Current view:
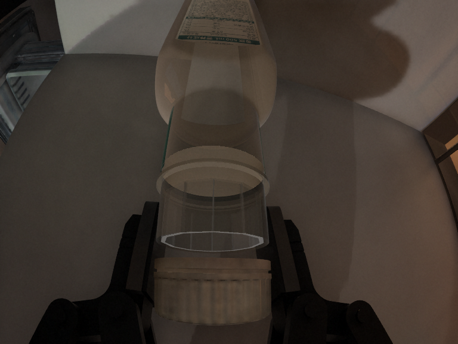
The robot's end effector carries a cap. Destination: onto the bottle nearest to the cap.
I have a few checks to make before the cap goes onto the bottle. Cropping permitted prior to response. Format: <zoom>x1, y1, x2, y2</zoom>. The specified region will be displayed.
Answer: <zoom>130, 140, 330, 340</zoom>
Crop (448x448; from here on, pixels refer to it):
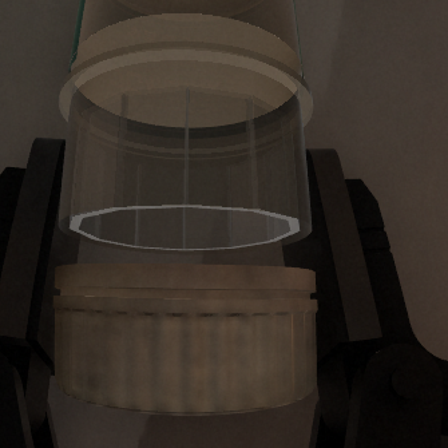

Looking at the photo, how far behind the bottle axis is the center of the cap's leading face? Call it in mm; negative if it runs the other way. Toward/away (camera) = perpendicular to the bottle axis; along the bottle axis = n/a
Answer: 5

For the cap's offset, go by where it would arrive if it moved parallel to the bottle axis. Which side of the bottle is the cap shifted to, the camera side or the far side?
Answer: The far side, 5 mm.

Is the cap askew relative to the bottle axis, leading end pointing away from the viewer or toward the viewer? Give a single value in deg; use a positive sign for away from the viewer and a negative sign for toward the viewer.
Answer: -1

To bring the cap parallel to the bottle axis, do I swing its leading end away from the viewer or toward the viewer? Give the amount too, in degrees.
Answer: away, 1 degree
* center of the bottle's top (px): (184, 232)
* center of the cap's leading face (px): (185, 276)
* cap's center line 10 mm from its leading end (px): (185, 337)
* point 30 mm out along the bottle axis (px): (186, 427)
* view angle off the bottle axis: 79 degrees
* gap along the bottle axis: 6 mm
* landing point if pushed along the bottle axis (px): (185, 238)
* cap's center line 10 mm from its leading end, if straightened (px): (185, 337)
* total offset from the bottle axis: 5 mm
